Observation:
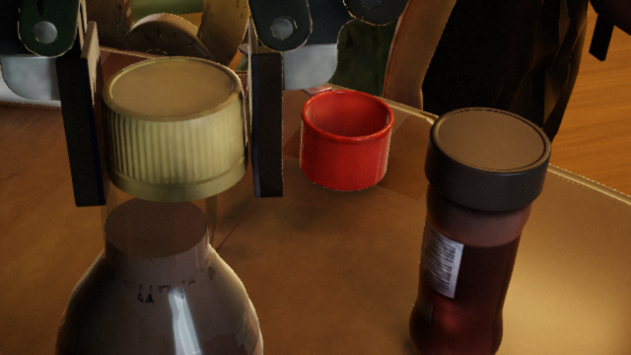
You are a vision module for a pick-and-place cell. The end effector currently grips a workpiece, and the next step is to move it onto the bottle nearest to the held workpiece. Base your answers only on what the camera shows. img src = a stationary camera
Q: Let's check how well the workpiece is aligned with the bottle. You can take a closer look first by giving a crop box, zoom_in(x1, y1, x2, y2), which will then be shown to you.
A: zoom_in(90, 0, 360, 270)
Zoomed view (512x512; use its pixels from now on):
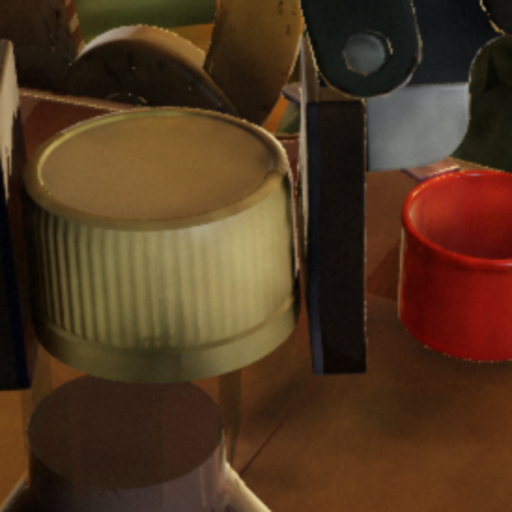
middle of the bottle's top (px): (130, 334)
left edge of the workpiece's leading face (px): (30, 317)
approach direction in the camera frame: [-0.06, 0.81, 0.58]
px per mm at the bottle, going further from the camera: 4.7
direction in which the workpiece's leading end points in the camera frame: [-0.01, 0.85, 0.53]
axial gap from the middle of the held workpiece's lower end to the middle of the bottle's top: 2.4 mm
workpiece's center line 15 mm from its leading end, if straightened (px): (165, 207)
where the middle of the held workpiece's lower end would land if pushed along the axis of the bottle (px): (167, 325)

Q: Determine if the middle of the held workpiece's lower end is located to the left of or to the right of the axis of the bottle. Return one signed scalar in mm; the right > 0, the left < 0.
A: 4.6

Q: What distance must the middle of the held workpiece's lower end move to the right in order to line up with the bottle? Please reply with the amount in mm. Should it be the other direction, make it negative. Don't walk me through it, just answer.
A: -4.6

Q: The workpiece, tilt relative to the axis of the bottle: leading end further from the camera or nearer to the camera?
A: nearer

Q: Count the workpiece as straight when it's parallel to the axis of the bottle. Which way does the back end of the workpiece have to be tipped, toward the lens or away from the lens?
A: Toward the lens

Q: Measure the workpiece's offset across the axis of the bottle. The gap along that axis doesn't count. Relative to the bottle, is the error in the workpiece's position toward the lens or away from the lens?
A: Away from the lens

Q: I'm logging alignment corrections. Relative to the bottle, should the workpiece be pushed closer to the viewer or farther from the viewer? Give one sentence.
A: It should be pushed closer to the viewer.
